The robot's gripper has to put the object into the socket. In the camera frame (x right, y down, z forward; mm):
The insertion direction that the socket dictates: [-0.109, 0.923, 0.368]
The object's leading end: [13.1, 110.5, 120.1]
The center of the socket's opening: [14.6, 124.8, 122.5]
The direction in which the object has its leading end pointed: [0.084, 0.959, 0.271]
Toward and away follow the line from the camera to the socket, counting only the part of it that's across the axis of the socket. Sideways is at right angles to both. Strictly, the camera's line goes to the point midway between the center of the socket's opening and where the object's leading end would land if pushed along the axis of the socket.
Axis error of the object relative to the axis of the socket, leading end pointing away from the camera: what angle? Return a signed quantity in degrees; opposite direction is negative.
-1
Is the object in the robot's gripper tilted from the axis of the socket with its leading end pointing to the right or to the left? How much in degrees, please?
Right, 13 degrees
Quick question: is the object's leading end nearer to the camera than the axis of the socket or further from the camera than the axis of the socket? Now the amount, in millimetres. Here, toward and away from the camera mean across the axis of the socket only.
Further, 1.6 mm
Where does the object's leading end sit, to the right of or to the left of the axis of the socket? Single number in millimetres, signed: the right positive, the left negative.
-4.0
